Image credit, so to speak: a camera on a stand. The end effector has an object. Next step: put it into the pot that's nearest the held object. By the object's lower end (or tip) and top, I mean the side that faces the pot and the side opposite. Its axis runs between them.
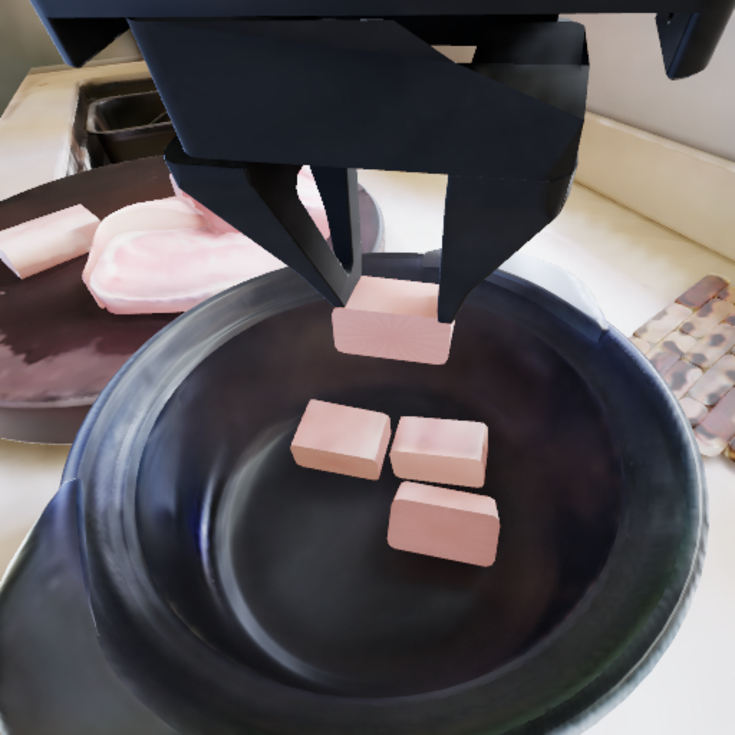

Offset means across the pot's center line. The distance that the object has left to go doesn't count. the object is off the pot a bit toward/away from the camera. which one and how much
away, 26.0 mm
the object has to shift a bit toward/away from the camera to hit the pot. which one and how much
toward, 26.0 mm
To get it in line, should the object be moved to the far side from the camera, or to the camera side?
To the camera side, 26.0 mm.
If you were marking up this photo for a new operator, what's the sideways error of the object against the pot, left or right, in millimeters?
Right, 9.6 mm
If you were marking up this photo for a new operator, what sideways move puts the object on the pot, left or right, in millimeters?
Left, 9.6 mm
